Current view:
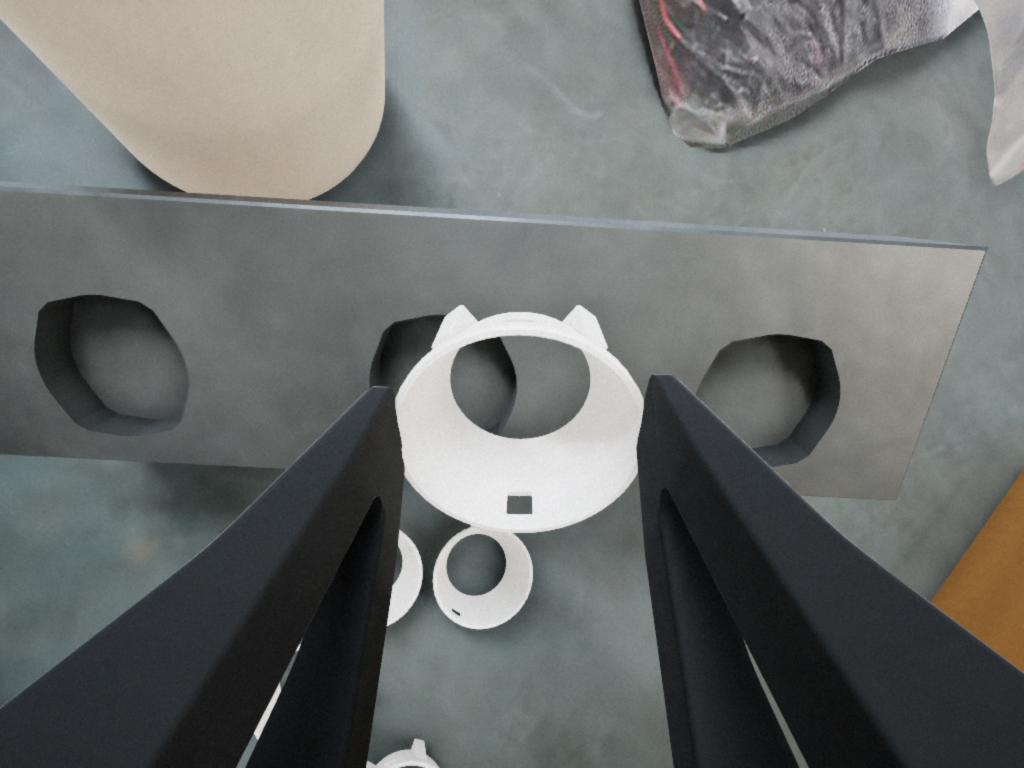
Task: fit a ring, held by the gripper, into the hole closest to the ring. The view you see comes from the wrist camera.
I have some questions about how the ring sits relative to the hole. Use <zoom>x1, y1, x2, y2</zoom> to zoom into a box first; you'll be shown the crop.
<zoom>220, 0, 810, 590</zoom>
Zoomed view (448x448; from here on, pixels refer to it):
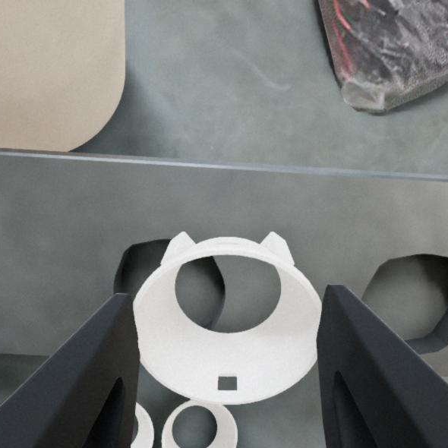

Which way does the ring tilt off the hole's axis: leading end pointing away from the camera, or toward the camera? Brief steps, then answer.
If it were straight, the ring would be seen about 20° from end-on
It's seen about 31° from end-on
Its tail end leans 31 - 20 = 11° away from the camera, so its leading end points toward the camera
So: toward

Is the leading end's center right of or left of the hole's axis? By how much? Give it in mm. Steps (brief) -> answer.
Leading end at (227, 290), hole at (169, 293)
Gap along the axis ≈ 29.6 mm
Pushed straight in, it lands at (226, 257)
Its miss has a component of 49.3 px right
Scale that way ≈ 3.23 px/mm
Offset = 49.3 / 3.23 = 15.3 mm
So: right, 15.3 mm

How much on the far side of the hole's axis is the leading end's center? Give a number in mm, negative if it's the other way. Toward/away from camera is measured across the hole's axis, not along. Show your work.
Leading end at (227, 290), hole at (169, 293)
Gap along the axis ≈ 29.6 mm
Pushed straight in, it lands at (226, 257)
Its miss has a component of 46.5 px toward the camera
Scale that way ≈ 3.06 px/mm
Offset = 46.5 / 3.06 = 15.2 mm
So: -15.2
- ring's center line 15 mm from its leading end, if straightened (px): (228, 316)
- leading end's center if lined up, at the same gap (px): (154, 336)
